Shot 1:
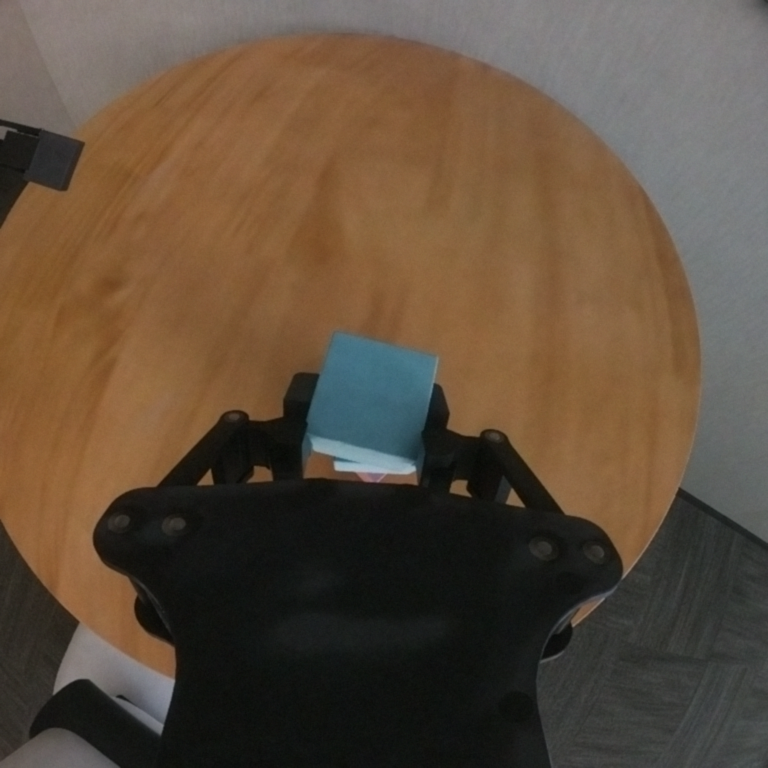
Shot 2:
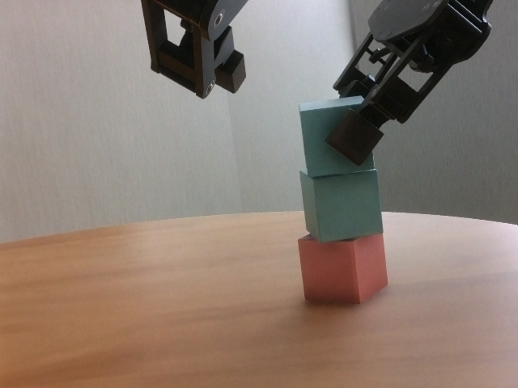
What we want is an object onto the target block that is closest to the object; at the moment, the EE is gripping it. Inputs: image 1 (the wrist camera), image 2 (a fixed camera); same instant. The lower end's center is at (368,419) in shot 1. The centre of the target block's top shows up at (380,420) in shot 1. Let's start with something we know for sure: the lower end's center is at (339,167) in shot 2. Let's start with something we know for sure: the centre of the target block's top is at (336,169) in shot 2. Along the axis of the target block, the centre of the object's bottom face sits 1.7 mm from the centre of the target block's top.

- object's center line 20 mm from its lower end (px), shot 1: (371,403)
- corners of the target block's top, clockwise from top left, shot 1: (339,375), (425,381), (423,467), (333,462)
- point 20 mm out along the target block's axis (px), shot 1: (387,405)
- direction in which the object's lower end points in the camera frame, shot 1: [-0.08, 0.31, 0.95]
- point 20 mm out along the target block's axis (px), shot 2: (332,127)
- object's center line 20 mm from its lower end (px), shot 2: (334,124)
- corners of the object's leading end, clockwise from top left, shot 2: (305,165), (368,157), (374,169), (308,177)
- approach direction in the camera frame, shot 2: [0.13, 0.98, 0.18]
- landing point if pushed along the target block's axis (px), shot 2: (339,171)
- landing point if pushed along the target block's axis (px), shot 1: (368,420)
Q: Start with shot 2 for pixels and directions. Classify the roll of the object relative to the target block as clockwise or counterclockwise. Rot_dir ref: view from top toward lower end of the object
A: clockwise
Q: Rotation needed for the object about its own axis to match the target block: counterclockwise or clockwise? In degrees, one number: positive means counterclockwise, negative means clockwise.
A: +11
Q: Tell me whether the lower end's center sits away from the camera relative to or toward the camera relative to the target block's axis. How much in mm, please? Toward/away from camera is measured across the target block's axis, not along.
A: toward, 4.2 mm
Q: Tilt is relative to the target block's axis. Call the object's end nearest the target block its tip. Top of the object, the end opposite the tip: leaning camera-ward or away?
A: Camera-ward
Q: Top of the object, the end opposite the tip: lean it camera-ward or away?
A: Away
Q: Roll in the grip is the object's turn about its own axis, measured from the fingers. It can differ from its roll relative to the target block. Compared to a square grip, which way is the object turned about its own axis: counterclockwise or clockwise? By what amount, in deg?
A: clockwise, 10 degrees
